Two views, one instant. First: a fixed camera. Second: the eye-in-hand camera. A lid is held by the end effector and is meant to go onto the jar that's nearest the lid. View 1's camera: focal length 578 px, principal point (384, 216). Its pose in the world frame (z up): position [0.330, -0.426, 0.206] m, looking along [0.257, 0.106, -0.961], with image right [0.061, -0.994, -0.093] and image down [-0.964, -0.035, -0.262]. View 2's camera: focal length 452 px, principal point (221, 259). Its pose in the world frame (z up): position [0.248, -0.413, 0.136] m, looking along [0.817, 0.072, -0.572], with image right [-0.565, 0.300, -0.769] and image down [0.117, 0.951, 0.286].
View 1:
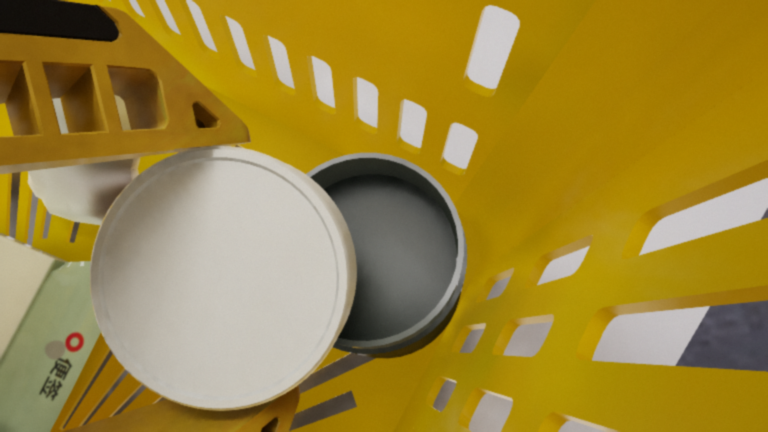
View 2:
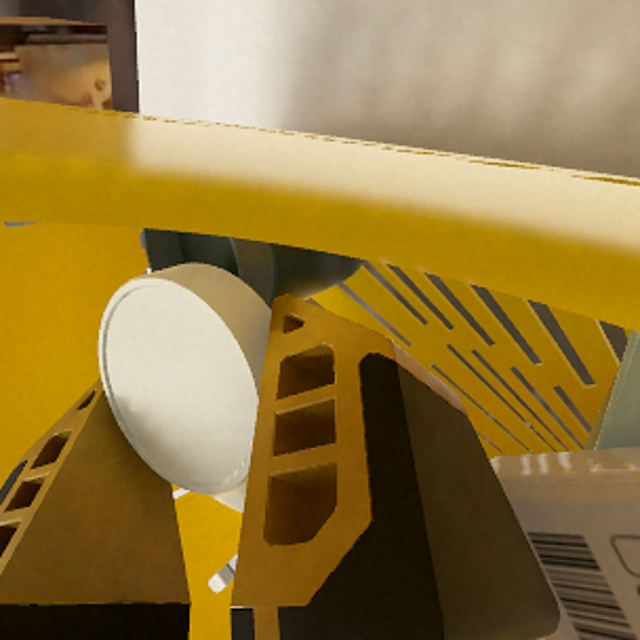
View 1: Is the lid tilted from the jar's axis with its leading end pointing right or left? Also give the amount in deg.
Left, 3 degrees
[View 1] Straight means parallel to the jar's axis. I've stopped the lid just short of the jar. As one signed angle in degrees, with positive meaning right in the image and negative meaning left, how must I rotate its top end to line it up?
-3°
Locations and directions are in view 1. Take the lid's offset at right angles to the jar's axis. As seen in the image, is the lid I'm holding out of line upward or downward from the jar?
downward
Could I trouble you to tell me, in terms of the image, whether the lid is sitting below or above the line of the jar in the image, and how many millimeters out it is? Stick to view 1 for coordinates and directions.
Below, 7.6 mm
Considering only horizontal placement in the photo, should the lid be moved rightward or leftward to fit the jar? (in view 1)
It should be moved rightward.
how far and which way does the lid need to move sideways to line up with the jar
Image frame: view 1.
27.7 mm right
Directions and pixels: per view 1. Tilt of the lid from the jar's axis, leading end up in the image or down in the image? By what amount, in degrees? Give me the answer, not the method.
Up, 15 degrees
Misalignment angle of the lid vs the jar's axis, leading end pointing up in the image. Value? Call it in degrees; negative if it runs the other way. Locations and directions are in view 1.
15
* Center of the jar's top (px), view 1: (363, 245)
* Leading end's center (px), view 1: (238, 271)
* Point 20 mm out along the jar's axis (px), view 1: (351, 225)
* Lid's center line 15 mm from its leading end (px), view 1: (217, 278)
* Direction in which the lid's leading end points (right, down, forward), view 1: [0.04, 0.00, 1.00]
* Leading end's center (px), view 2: (207, 364)
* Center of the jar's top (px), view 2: (186, 260)
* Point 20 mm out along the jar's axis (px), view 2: (124, 282)
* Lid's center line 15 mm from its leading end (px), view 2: (167, 386)
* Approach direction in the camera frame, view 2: [0.77, -0.29, 0.57]
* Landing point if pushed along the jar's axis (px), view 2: (233, 350)
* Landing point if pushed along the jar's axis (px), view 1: (251, 278)
